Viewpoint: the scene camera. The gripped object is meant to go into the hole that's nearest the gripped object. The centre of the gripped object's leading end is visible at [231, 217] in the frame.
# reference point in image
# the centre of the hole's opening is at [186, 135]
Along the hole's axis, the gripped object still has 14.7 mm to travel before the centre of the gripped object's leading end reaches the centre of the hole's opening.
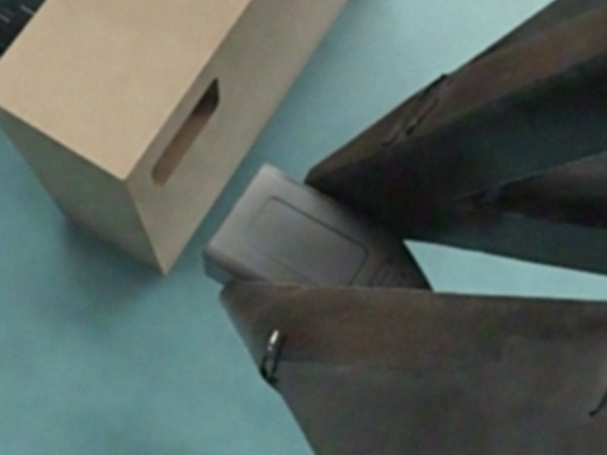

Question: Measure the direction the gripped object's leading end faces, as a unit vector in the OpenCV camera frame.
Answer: [-0.84, -0.47, 0.27]

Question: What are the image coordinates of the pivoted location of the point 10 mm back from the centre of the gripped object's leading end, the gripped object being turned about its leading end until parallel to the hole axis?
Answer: [290, 252]

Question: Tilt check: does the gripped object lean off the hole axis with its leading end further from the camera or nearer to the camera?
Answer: further

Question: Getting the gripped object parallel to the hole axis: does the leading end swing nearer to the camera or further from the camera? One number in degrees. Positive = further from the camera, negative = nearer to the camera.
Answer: -4

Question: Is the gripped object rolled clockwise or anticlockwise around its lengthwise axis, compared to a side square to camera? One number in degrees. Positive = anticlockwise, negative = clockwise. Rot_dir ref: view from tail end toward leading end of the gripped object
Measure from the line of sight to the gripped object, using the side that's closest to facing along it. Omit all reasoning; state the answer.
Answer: -20

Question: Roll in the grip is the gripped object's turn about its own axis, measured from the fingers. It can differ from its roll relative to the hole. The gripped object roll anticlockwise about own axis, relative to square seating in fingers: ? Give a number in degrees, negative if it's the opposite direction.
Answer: -1

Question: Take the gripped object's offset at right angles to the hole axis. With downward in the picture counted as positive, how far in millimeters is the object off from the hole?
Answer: +7.3 mm

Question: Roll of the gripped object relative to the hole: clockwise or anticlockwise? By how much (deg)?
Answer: 7° clockwise

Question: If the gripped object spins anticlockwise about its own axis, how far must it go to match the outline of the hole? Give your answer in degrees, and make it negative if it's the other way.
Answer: 7

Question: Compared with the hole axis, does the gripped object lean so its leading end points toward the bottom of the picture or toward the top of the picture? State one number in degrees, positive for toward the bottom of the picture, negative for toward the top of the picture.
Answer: 1

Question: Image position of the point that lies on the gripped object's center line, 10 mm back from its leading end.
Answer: [290, 250]

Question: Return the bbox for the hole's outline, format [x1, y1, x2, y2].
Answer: [149, 73, 219, 195]

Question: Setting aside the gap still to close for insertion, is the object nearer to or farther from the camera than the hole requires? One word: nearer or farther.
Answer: nearer

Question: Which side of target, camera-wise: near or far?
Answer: Near.

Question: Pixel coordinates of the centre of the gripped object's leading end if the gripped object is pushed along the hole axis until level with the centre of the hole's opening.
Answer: [149, 167]
